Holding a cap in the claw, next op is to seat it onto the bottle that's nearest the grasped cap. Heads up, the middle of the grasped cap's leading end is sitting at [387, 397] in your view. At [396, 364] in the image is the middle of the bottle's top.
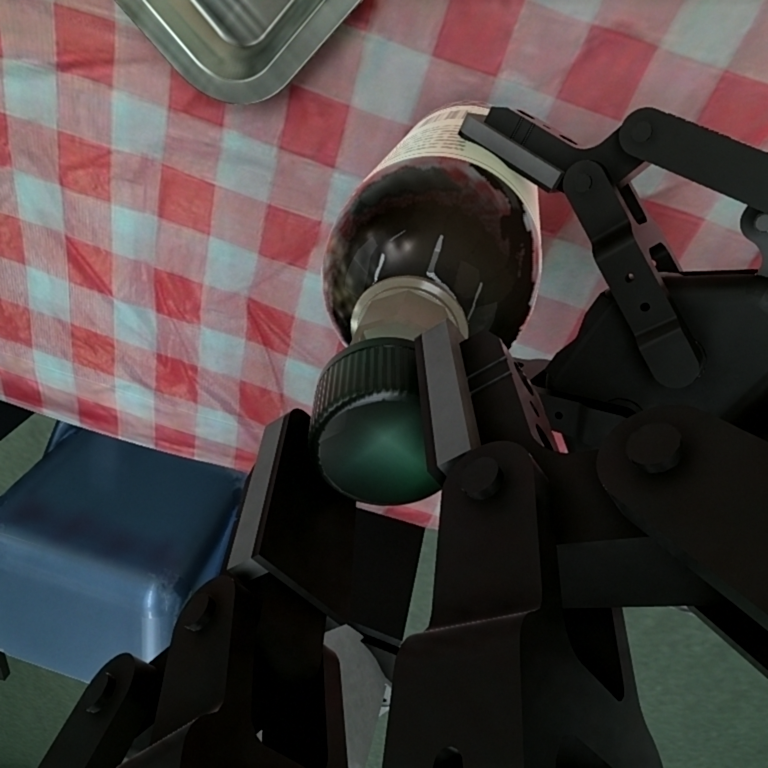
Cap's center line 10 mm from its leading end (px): [387, 428]
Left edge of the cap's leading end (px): [317, 380]
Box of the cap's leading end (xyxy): [315, 335, 459, 451]
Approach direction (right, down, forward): [0.21, -0.53, 0.82]
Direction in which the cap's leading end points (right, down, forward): [0.01, -0.58, 0.82]
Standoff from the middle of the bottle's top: 12 mm
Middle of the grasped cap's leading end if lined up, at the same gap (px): [386, 393]
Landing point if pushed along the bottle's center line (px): [398, 369]
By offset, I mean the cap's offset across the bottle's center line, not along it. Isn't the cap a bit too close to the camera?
No
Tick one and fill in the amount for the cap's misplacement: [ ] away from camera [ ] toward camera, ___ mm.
Away from camera, 1 mm
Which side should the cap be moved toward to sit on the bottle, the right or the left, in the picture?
left
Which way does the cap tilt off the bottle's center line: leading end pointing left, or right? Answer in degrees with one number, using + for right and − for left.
-12
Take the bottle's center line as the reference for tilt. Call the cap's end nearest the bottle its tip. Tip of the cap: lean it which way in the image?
Right
